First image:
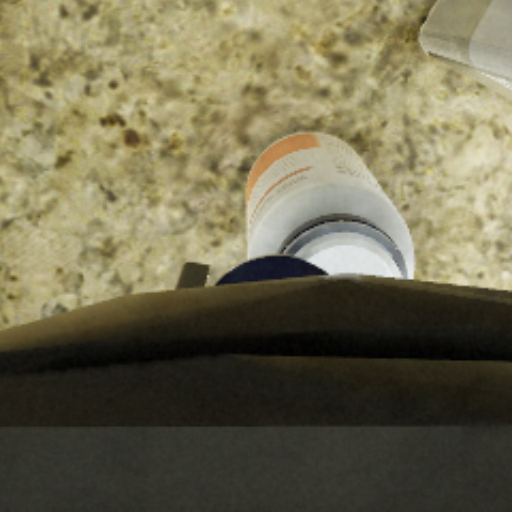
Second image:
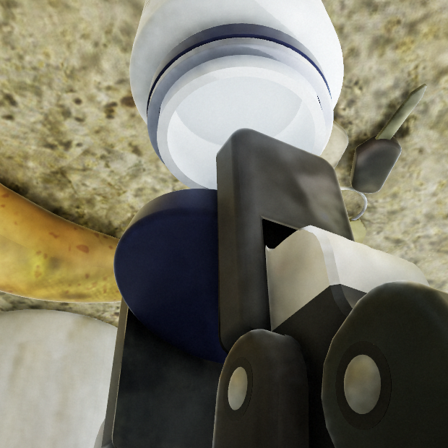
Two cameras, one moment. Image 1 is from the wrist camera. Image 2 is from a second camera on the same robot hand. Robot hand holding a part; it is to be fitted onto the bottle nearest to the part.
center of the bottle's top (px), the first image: (343, 297)
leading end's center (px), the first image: (274, 336)
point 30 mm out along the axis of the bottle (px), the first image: (362, 356)
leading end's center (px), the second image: (220, 269)
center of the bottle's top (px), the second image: (241, 139)
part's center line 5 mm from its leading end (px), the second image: (213, 290)
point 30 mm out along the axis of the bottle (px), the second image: (251, 267)
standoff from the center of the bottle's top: 16.4 mm
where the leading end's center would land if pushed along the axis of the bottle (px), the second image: (219, 206)
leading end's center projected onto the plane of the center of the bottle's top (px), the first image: (271, 306)

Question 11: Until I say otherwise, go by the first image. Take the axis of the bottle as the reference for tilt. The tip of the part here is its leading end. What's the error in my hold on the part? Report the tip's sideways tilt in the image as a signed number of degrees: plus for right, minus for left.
-3.8°

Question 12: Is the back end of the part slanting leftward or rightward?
It slants rightward.

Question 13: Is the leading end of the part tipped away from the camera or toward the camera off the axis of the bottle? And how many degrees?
away, 16.5°

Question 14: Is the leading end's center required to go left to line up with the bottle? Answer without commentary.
no

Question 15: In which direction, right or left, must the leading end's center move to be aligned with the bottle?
right
